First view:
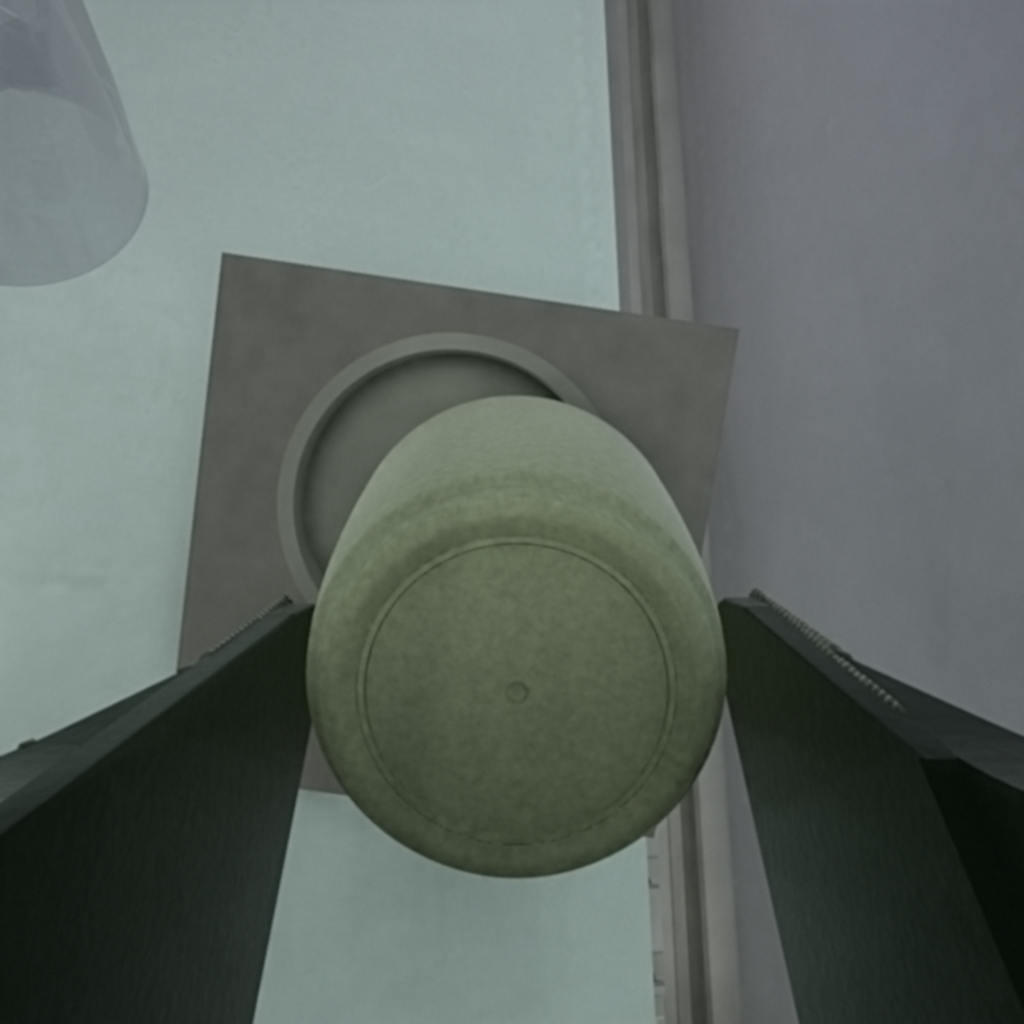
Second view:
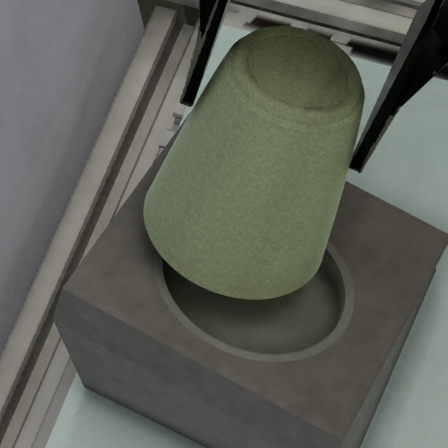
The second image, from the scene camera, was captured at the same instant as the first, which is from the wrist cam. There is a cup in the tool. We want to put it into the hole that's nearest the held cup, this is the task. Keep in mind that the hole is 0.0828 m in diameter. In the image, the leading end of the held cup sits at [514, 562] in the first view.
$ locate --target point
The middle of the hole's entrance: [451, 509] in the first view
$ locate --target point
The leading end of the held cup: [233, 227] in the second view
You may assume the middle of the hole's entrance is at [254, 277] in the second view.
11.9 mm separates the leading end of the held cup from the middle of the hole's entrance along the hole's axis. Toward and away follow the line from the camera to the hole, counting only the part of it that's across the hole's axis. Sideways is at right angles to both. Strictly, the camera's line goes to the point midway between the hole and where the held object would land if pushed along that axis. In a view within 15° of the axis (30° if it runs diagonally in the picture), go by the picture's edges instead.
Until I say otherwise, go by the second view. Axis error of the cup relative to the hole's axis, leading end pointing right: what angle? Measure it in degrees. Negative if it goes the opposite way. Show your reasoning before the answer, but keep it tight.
Leading end at [233, 227]
50 mm back along its center line: [266, 149]
If it were straight, that would be at [265, 151]
The difference has a component of 0.4 px right
At about 2.4 px/mm, that's 0.4 / 2.4 = 0.2 mm
Its back end leans asin(0.2 / 50) = 0° that way
So: 0

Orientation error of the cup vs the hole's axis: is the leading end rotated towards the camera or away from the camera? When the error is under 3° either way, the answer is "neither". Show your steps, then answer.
If it were straight, the cup would be seen about 44° from end-on
It's seen about 45° from end-on
Its back end leans 45 - 44 = 1° away from the camera, so its leading end points towards the camera
So: neither

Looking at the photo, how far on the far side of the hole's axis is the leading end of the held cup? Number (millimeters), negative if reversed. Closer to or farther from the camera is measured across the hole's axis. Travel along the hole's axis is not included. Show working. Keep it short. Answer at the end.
Leading end at [233, 227], hole at [254, 277]
Gap along the axis ≈ 11.9 mm
Pushed straight in, it lands at [226, 244]
Its miss has a component of 19.6 px away from the camera
Scale that way ≈ 1.66 px/mm
Offset = 19.6 / 1.66 = 11.8 mm
So: 11.8
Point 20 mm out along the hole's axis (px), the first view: [445, 517]
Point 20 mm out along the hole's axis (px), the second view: [267, 248]
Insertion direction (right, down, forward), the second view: [-0.19, 0.62, 0.76]
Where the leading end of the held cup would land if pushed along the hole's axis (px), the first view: [514, 555]
